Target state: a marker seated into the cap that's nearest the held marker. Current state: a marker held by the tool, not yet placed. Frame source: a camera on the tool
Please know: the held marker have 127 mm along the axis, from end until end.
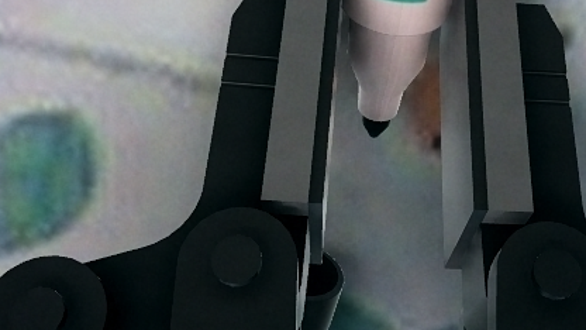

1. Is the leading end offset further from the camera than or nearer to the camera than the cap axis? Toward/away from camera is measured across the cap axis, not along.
Further
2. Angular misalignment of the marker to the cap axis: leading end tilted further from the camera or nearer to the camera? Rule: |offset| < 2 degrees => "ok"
Further
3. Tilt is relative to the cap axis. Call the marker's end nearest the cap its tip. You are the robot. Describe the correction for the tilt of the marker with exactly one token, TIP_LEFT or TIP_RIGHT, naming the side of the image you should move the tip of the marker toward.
TIP_LEFT
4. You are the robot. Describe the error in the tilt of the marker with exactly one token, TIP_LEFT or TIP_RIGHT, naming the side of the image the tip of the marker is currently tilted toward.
TIP_RIGHT
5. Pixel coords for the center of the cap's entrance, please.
(303, 270)
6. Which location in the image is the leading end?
(373, 134)
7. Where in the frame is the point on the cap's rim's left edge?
(269, 260)
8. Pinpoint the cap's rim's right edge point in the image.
(338, 281)
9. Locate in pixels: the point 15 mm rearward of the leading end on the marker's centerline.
(384, 64)
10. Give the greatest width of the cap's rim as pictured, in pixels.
71
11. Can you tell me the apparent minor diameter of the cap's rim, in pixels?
47
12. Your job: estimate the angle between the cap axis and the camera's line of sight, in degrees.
50
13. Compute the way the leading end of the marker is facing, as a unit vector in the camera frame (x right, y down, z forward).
[-0.13, 0.74, 0.66]
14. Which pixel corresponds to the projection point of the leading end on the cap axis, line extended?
(345, 134)
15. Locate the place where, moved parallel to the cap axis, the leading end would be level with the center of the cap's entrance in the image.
(330, 268)
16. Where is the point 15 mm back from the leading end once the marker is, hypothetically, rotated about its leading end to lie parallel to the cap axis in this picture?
(399, 55)
